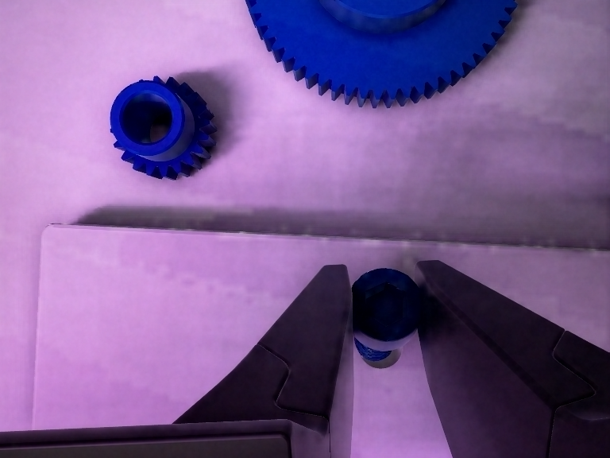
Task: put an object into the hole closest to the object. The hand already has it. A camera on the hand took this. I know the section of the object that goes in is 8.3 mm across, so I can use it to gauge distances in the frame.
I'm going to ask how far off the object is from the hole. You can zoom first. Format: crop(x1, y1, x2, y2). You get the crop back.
crop(290, 270, 470, 450)
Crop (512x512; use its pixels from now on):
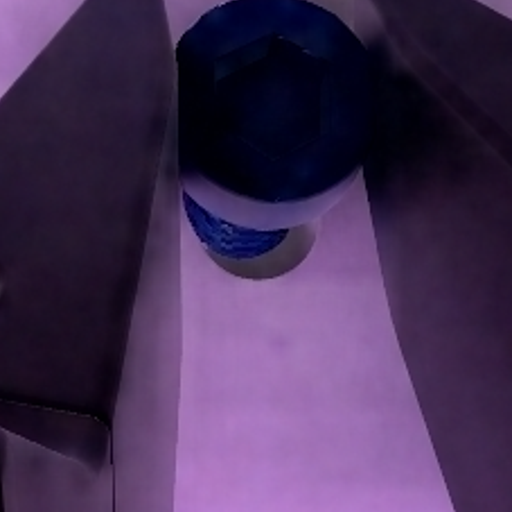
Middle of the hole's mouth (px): (258, 218)
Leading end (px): (239, 202)
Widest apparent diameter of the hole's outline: 121 px
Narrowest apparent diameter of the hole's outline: 118 px
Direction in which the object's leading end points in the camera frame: [0.04, 0.39, 0.92]
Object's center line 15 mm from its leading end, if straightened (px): (256, 242)
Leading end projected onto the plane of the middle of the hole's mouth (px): (235, 194)
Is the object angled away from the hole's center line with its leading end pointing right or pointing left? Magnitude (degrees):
0.5 deg right
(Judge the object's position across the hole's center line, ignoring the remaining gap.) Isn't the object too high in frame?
Yes
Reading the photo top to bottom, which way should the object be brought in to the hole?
Toward the bottom
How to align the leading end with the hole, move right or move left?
Right
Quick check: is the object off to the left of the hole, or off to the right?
It's off to the left.
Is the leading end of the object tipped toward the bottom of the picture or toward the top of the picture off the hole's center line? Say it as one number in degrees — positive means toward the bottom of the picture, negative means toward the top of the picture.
23.0
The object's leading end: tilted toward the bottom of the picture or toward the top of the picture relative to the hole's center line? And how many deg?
23.0 deg down
